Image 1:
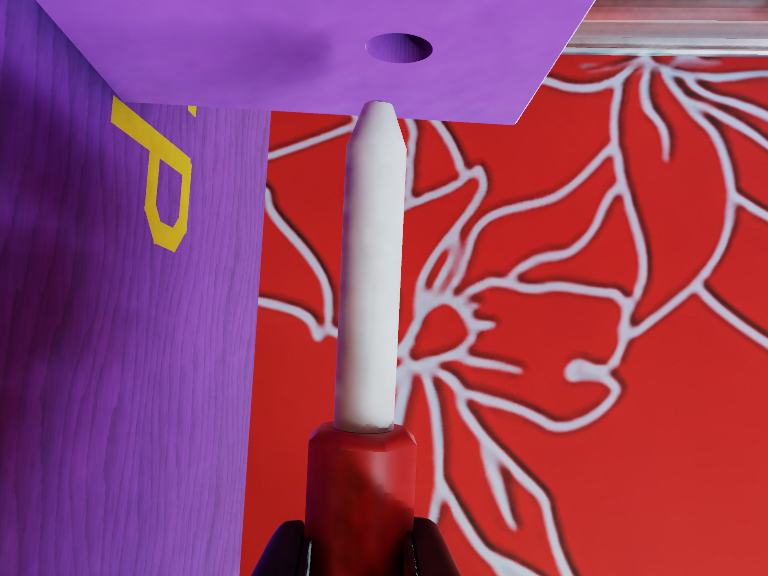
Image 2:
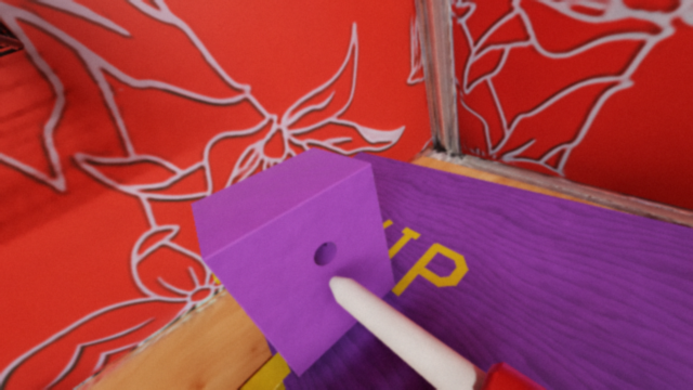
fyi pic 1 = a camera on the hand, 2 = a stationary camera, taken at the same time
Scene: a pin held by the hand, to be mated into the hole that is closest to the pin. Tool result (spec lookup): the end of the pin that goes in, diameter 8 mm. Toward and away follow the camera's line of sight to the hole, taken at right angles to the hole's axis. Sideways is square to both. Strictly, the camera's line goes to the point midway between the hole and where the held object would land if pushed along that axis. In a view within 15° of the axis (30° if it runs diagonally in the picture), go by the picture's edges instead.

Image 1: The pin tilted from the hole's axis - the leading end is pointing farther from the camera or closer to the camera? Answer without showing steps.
Closer
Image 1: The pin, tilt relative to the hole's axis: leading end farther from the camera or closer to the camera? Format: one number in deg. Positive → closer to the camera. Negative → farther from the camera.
7.0
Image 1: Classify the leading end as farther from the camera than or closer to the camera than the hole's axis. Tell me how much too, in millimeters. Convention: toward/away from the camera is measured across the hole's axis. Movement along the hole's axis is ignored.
4.1 mm closer
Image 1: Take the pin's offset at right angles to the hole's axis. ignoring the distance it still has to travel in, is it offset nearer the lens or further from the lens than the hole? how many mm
nearer the lens, 4.1 mm
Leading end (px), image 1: [378, 102]
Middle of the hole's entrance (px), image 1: [398, 48]
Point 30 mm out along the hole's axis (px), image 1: [388, 261]
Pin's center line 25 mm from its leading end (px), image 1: [369, 291]
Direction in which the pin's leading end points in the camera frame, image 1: [0.05, -1.00, -0.01]
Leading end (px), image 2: [333, 281]
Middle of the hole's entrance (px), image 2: [325, 253]
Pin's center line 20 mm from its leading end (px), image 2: [382, 319]
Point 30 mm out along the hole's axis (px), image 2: [386, 311]
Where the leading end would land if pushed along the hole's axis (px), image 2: [318, 265]
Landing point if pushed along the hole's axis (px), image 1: [382, 34]
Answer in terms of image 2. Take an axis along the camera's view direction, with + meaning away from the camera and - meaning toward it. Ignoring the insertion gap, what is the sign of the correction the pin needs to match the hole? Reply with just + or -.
-
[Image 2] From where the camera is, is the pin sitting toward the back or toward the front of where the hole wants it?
back
